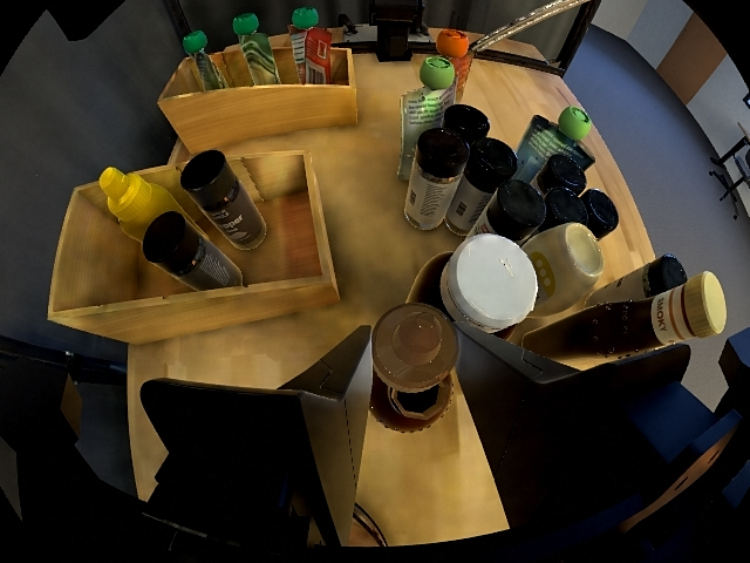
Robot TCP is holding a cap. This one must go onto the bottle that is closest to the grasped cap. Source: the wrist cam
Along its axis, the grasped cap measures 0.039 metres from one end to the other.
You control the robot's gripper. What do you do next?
Swing the cap's back end 9° toward the bottom of the picture, pivoting on its leading end. Move the cap 6.7 mm right and 16.2 mm toward the bottom of the picture. Then slide it straight on.
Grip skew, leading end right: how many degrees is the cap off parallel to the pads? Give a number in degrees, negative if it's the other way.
0
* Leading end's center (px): [411, 353]
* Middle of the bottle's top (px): [421, 392]
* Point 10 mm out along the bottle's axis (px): [425, 394]
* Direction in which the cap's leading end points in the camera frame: [0.02, 0.45, 0.89]
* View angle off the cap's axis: 14°
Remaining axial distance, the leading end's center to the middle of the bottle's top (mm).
Hard to tell from nearly end-on: roughly 8 to 22 mm. A side view would settle it.
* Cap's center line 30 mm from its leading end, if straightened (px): [425, 345]
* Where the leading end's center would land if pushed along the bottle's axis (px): [406, 356]
